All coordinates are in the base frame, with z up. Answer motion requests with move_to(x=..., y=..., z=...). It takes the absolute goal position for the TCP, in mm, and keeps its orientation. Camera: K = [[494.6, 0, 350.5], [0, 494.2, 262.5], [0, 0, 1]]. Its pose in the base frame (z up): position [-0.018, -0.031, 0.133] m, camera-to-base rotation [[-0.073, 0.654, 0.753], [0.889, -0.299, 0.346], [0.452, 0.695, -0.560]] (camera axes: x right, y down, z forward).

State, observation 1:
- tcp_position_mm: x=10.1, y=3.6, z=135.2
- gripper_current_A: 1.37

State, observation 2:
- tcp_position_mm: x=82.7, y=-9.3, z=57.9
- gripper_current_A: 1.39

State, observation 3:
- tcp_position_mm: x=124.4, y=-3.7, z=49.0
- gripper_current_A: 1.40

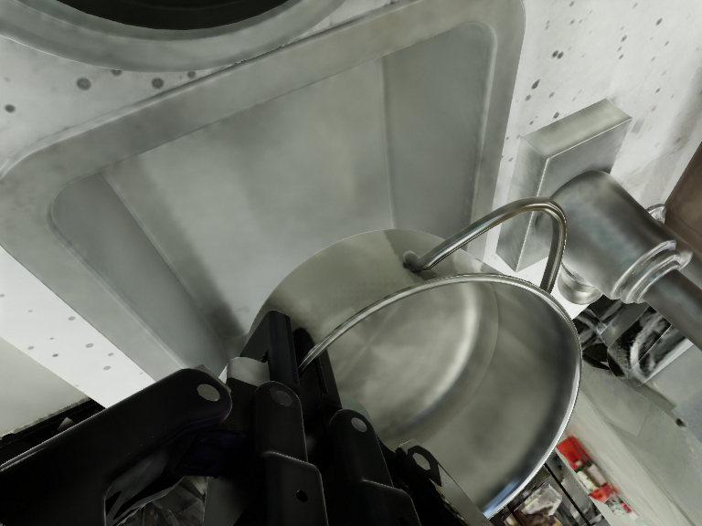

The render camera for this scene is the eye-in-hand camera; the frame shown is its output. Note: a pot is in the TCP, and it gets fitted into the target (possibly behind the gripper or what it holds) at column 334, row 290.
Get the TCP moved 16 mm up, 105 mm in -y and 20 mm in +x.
move_to(x=144.4, y=-108.7, z=65.0)
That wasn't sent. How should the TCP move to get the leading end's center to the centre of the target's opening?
move_to(x=124.8, y=-4.1, z=15.3)
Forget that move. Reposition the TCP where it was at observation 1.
move_to(x=10.1, y=3.6, z=135.2)
